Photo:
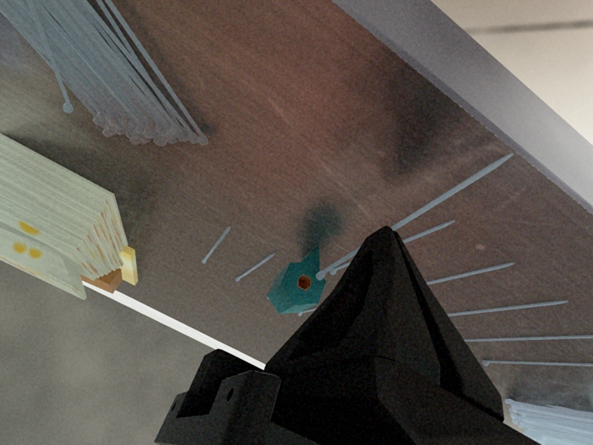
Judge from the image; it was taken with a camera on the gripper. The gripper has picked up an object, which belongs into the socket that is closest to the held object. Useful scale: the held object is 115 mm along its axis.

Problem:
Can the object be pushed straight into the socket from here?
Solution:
Not yet. Tilt the object's rear end 13° left and 8° down in the image, pivoting on its leading end. Shift the object 2.7 mm up in the image. Then guide it straight in.
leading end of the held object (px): (317, 277)
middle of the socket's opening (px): (304, 282)
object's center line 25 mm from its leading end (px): (344, 260)
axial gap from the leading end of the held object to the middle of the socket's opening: 23.7 mm
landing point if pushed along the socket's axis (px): (303, 286)
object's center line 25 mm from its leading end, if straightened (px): (335, 265)
